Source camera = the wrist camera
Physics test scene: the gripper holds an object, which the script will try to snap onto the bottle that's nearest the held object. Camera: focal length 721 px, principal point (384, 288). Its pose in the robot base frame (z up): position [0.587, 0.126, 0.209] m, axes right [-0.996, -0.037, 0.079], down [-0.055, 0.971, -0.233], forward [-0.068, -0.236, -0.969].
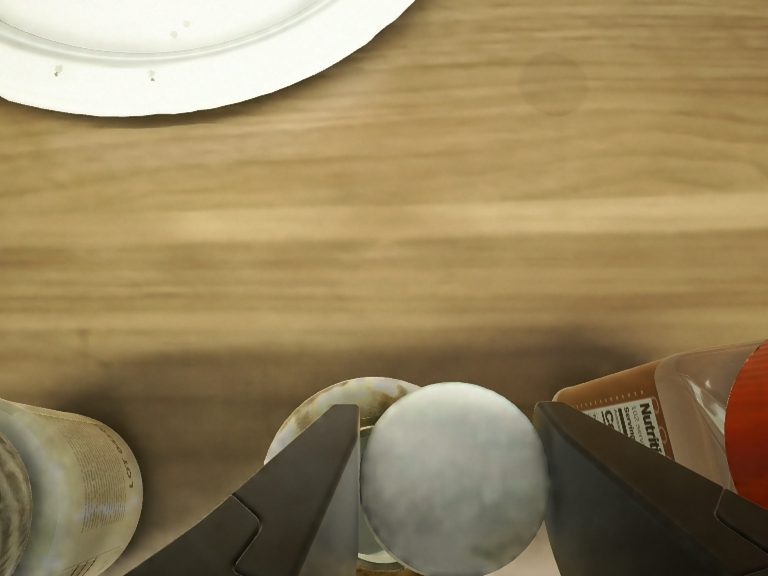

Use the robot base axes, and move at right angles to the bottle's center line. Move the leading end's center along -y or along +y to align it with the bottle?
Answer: +y
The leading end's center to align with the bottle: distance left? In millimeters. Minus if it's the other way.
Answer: +9.4
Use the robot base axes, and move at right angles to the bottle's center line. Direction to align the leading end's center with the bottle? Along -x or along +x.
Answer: +x
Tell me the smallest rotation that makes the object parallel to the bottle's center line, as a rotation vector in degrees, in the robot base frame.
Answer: [-5, -5, 0]
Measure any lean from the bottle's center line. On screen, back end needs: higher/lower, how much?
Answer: Lower, 5°
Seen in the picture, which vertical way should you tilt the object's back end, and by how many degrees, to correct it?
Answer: Down, 5°
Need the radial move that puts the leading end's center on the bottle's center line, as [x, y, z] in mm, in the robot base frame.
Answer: [9.3, 2.7, 0.0]
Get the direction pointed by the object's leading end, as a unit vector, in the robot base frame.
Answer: [-0.08, 0.09, -0.99]
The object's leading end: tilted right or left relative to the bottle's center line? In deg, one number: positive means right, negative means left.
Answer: +4
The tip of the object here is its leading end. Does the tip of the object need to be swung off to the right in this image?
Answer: No.
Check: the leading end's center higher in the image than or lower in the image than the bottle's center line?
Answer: higher
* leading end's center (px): (448, 481)
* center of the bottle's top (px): (384, 496)
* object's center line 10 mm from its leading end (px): (454, 477)
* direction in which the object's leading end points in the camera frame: [0.00, 0.32, 0.95]
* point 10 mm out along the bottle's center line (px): (390, 500)
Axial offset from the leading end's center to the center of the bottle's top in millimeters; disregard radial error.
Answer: Unclear from nearly end-on: about 0 to 10 mm. A side view would settle it.
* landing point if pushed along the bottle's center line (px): (444, 481)
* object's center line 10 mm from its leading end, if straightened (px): (460, 483)
